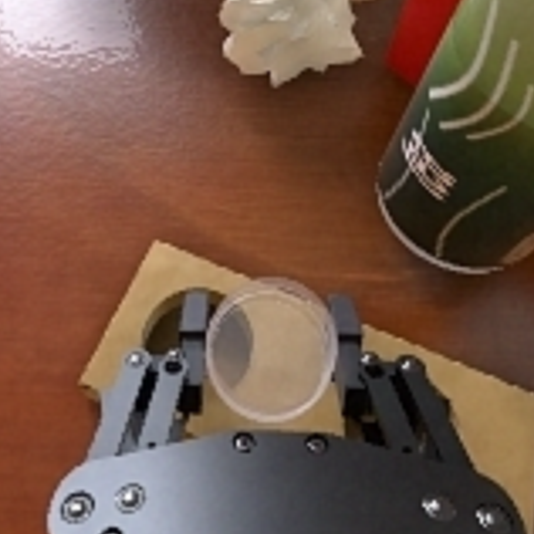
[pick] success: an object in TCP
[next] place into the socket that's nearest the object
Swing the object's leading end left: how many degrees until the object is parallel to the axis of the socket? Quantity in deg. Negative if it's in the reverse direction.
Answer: 2
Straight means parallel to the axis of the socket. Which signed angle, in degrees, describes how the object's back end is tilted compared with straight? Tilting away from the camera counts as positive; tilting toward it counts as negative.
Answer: -4°
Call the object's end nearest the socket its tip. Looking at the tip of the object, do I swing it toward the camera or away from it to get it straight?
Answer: Toward
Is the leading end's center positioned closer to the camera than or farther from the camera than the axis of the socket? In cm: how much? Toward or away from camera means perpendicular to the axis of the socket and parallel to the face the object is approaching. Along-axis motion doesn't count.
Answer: 0.5 cm closer
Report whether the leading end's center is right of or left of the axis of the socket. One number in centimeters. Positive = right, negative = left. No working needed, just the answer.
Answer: 2.3
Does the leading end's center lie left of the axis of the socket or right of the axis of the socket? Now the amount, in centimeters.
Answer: 2.3 cm right
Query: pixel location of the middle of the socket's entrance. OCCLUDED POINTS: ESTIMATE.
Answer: (197, 342)
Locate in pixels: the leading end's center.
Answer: (267, 357)
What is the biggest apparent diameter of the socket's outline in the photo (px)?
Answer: 115
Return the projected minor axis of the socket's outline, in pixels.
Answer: 113
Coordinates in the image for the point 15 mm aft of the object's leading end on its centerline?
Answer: (270, 346)
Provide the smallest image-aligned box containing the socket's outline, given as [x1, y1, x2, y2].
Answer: [140, 287, 253, 402]
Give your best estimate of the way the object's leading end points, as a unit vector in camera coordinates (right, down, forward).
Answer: [-0.01, 0.51, 0.86]
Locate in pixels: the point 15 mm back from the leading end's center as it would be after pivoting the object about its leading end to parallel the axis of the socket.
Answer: (273, 342)
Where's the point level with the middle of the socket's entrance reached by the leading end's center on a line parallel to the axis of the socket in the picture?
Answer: (260, 372)
